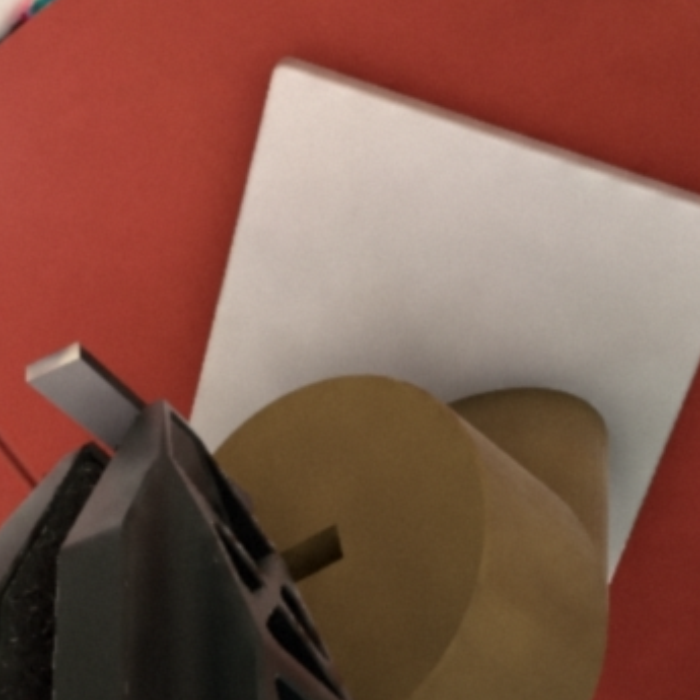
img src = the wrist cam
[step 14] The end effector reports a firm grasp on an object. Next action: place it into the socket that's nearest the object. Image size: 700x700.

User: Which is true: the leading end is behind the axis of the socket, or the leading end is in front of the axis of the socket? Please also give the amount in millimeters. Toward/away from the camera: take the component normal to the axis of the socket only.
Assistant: 0.3 mm in front
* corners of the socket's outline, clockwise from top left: (276, 555), (335, 523), (343, 558), (283, 589)
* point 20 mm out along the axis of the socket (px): (198, 484)
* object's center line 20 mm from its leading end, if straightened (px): (113, 434)
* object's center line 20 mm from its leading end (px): (123, 418)
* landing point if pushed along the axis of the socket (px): (308, 561)

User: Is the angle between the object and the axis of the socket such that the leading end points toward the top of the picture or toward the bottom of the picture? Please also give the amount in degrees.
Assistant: 5° down

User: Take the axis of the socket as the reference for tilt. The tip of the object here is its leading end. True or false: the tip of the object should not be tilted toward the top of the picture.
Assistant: False
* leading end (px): (234, 513)
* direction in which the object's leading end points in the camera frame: [0.56, 0.58, 0.59]
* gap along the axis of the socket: 13.7 mm

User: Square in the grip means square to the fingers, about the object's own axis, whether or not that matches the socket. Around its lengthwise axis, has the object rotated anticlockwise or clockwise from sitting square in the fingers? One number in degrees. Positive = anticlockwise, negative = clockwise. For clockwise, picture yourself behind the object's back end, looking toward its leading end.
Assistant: -2
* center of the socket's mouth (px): (309, 556)
